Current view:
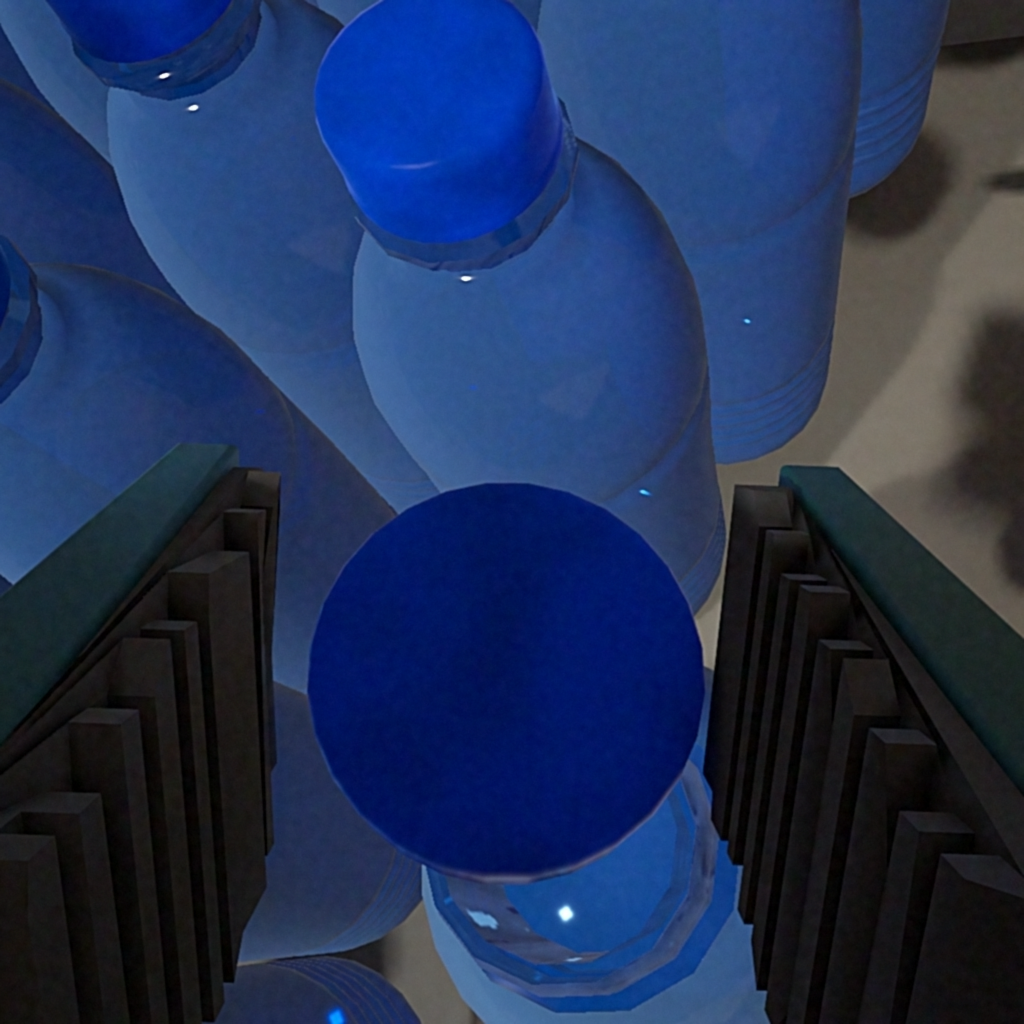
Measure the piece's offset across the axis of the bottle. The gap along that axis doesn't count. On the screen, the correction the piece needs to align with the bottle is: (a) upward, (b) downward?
(b) downward

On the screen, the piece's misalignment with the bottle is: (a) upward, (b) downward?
(a) upward

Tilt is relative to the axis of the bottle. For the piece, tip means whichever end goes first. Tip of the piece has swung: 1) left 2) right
1

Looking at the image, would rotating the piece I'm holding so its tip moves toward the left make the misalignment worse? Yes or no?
Yes

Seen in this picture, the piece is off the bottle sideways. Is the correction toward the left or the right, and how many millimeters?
Toward the right, 2.0 mm

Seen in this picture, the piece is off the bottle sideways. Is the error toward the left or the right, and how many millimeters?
Toward the left, 2.0 mm

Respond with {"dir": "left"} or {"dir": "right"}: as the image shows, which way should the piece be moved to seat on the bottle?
{"dir": "right"}
